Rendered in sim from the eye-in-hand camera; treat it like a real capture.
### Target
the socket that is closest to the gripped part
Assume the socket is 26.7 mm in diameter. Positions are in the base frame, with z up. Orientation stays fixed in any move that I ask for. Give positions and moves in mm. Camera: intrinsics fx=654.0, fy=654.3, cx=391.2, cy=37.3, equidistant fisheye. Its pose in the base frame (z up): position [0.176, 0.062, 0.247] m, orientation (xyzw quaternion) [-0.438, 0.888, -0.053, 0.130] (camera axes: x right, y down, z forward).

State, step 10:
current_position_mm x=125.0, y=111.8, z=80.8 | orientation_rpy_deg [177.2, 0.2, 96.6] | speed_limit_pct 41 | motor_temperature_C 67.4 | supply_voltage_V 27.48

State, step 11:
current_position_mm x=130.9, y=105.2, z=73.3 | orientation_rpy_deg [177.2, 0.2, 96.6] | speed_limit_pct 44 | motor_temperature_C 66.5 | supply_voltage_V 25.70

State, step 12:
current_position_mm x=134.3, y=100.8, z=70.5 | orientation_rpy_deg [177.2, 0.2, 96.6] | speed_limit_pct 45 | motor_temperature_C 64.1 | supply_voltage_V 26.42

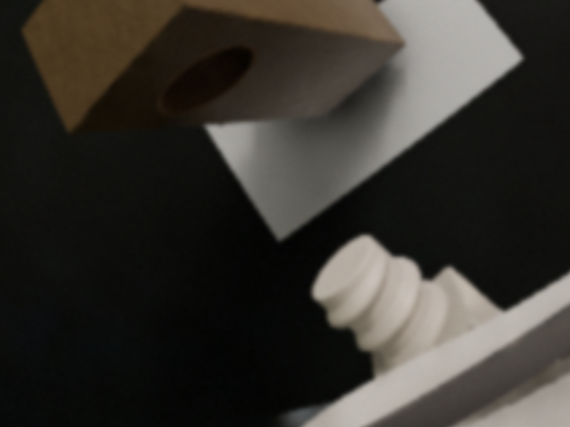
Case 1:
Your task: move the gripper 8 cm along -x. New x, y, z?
x=54.3, y=100.8, z=70.5
